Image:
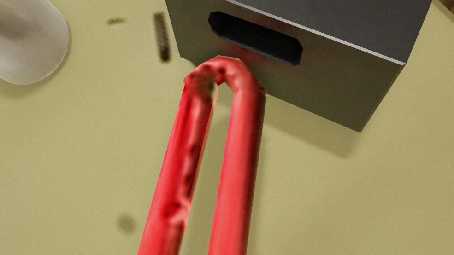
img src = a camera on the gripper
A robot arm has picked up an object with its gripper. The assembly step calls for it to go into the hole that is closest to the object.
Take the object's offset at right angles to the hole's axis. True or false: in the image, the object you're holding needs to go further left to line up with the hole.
False
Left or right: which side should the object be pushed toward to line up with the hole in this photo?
right
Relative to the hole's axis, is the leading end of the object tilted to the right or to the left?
Left
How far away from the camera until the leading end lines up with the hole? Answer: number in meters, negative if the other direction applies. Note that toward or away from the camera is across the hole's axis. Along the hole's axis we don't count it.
-0.0126
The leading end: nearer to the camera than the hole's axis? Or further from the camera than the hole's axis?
Further
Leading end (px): [229, 58]
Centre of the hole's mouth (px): [252, 37]
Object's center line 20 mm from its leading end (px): [214, 127]
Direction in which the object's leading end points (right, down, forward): [0.19, -0.92, 0.36]
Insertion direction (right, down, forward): [0.47, -0.81, 0.34]
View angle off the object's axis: 58°
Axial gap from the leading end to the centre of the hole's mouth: 0.0010 m
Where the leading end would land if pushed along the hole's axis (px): [231, 55]
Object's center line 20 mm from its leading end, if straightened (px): [191, 119]
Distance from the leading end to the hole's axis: 0.0128 m
